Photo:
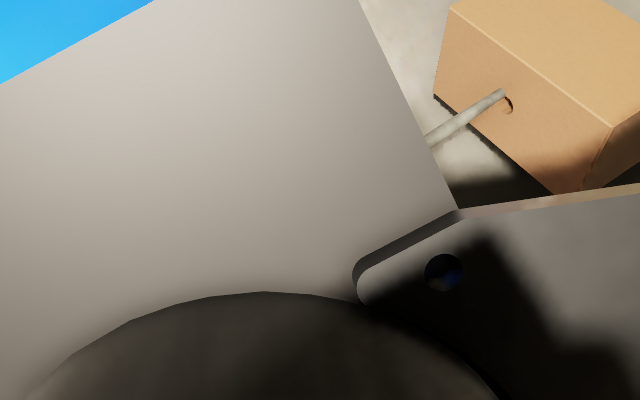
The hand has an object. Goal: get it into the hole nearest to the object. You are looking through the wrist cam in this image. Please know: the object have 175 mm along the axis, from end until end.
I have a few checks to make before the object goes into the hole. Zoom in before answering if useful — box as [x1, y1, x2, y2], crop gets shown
[430, 30, 560, 160]
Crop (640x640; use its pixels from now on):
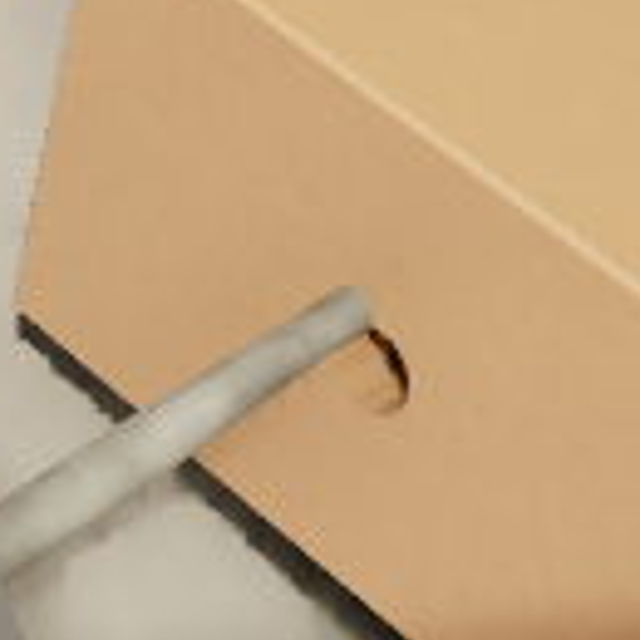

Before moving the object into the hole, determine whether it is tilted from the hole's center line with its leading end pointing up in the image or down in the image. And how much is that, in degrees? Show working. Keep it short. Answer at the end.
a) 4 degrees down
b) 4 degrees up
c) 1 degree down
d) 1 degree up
Leading end at x=353, y=307
20 mm back along its center line: x=111, y=469
If it were straight, that would be at x=105, y=444
The difference has a component of 24.4 px down in the image
At about 17.41 px/mm, that's 24.4 / 17.41 = 1.4 mm
Its rear end leans asin(1.4 / 20) = 4° that way, so its leading end points up in the image
Final answer: b

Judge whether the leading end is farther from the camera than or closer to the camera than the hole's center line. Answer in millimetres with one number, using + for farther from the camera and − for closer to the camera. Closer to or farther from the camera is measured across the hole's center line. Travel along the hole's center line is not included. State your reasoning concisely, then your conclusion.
Leading end at x=353, y=307, hole at x=371, y=371
Gap along the axis ≈ 1.0 mm
Pushed straight in, it lands at x=365, y=300
Its miss has a component of 28.8 px closer to the camera
Scale that way ≈ 11.11 px/mm
Offset = 28.8 / 11.11 = 2.6 mm
Final answer: -2.6

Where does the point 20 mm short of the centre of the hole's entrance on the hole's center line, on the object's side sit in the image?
x=128, y=508

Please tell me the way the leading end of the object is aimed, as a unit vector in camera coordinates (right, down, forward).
[0.79, -0.52, 0.33]

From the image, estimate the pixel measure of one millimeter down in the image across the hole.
16.5
